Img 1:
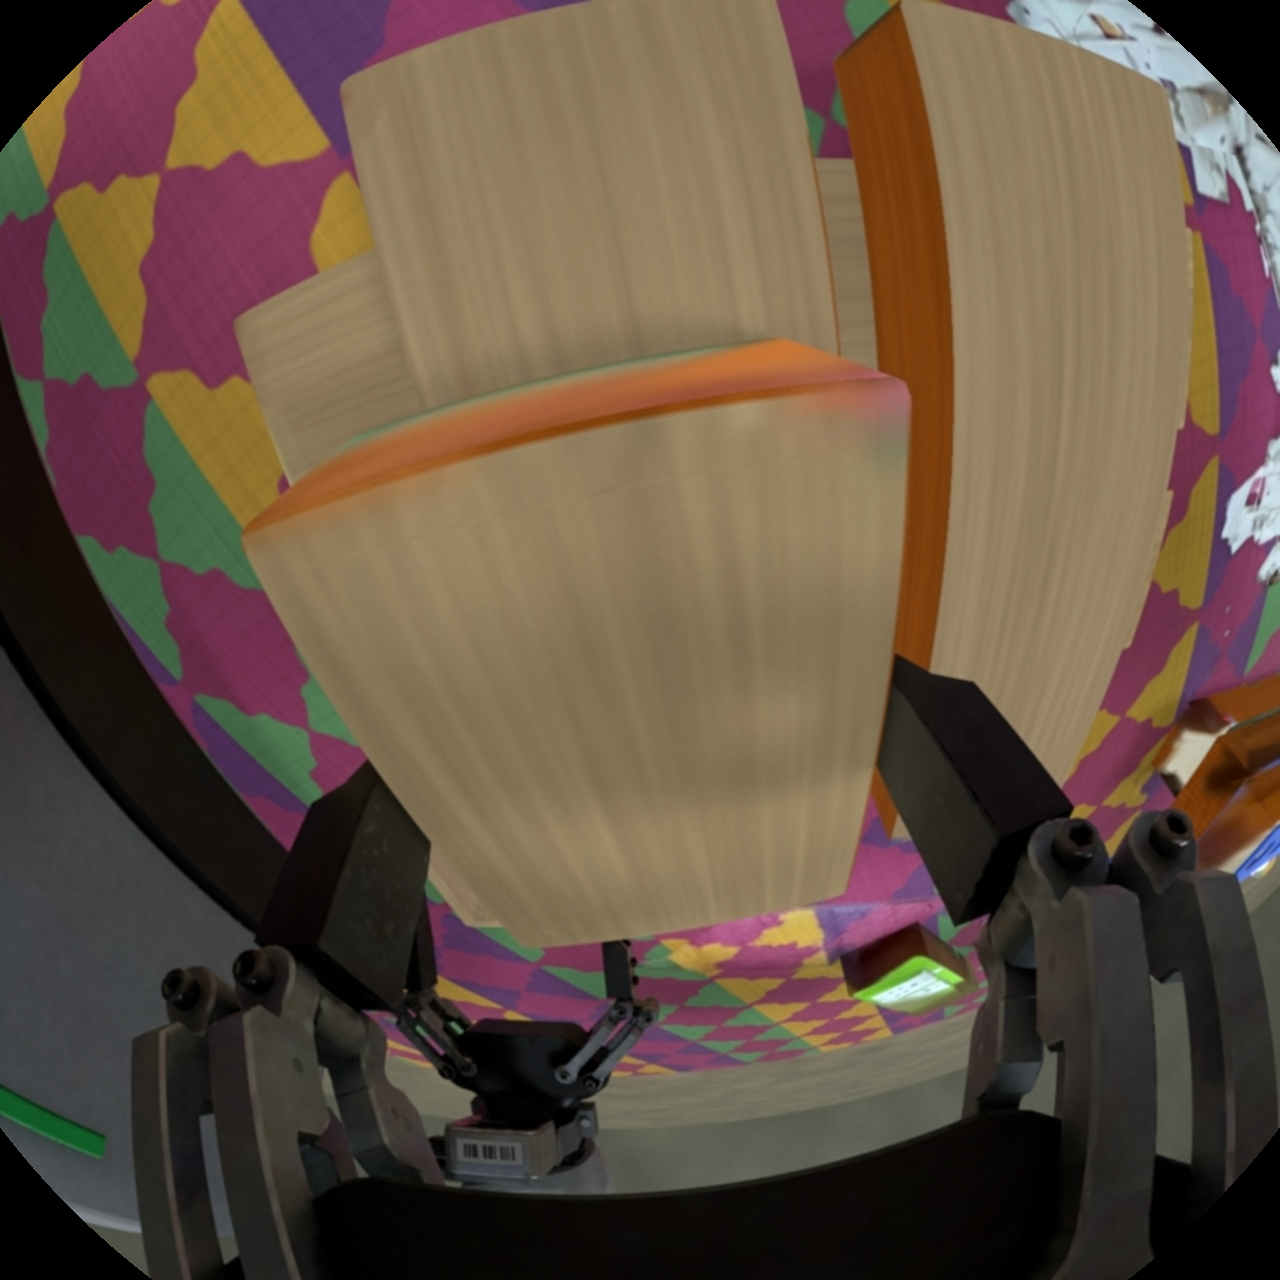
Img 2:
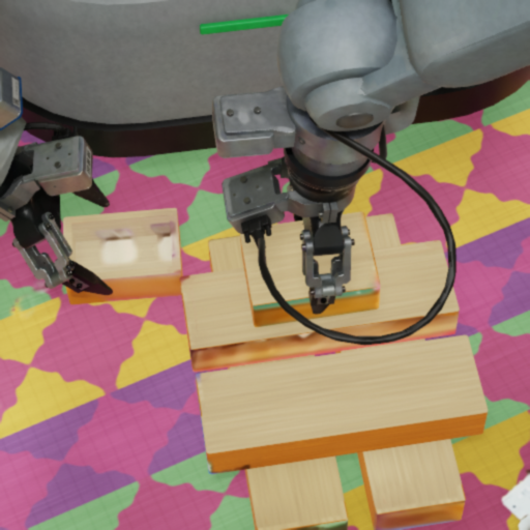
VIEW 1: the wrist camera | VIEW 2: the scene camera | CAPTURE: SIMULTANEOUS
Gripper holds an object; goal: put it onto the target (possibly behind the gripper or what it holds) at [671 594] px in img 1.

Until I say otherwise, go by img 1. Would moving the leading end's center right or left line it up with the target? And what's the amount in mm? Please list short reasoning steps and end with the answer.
Leading end at (626, 642), target at (671, 594)
Gap along the axis ≈ 6.2 mm
Pushed straight on, it lands at (625, 625)
Its miss has a component of 48.0 px left
Scale that way ≈ 4.73 px/mm
Offset = 48.0 / 4.73 = 10.1 mm
Answer: right, 10.1 mm
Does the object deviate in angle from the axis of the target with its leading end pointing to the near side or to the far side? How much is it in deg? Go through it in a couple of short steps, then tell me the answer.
If it were straight, the object would be seen about 35° from end-on
It's seen about 36° from end-on
Its back end leans 36 - 35 = 1° to the far side, so its leading end points to the near side
Answer: near side, 1 deg
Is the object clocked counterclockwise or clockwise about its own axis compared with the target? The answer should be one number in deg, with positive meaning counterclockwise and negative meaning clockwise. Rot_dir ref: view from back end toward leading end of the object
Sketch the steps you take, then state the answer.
Across its leading end, its midline runs from (451, 676) to (807, 606)
Matched to the target, that would run from (452, 677) to (807, 606)
So it's rolled about 0°
Answer: 0
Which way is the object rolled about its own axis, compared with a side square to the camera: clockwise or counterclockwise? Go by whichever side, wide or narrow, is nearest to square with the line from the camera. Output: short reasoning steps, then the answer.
Across its leading end, its midline runs from (451, 676) to (807, 606)
Square to the camera, that would run from (445, 661) to (806, 623)
So it's rolled about 6° counterclockwise
Answer: counterclockwise
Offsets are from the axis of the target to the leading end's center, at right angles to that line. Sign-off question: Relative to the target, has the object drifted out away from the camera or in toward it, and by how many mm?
Out away from the camera, 7.0 mm
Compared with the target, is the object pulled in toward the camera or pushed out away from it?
Pushed out
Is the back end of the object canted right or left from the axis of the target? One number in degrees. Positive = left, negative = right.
-3
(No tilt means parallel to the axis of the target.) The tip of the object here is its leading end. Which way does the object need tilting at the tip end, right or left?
Right
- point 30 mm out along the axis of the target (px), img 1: (684, 687)
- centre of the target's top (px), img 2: (318, 293)
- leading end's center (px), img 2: (309, 280)
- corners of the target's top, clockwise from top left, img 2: (178, 276), (440, 239), (460, 311), (189, 350)
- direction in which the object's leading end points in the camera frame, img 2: [0.04, 0.51, 0.86]
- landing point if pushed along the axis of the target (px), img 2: (309, 284)
